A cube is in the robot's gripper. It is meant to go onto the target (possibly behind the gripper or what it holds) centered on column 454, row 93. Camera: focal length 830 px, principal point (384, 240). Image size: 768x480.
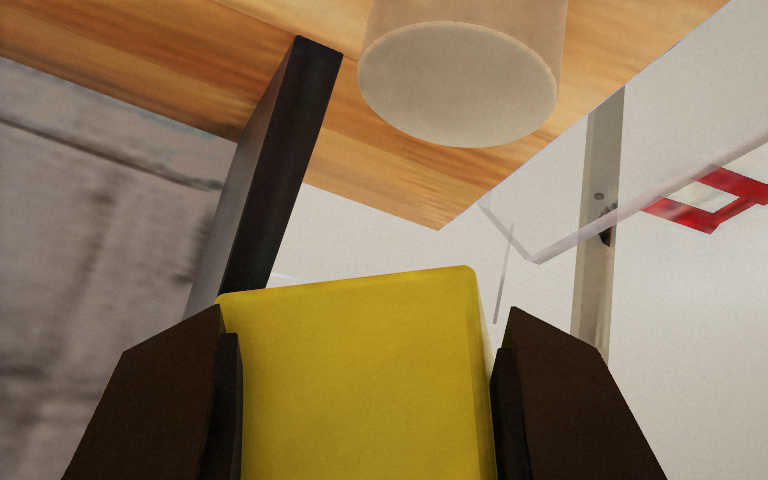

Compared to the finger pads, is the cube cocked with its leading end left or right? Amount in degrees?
0°
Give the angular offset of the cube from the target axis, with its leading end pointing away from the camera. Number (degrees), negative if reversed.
5
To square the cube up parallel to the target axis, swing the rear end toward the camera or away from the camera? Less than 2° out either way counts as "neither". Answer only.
Away
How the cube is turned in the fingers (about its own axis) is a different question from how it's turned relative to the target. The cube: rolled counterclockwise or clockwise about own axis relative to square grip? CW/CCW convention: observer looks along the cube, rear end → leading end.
Counterclockwise
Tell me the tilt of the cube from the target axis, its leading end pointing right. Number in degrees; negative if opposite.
-12
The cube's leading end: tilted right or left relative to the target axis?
Left
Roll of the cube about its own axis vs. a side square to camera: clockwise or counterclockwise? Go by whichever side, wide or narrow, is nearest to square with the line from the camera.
Counterclockwise
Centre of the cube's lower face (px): (367, 329)
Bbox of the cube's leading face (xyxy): [210, 257, 495, 383]
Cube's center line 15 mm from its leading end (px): (370, 450)
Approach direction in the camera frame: [0.17, -0.88, 0.44]
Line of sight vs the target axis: 53°
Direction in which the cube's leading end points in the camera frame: [-0.03, -0.86, 0.51]
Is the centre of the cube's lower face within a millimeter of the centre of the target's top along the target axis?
No
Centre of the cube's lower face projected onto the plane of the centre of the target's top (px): (415, 87)
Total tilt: 13°
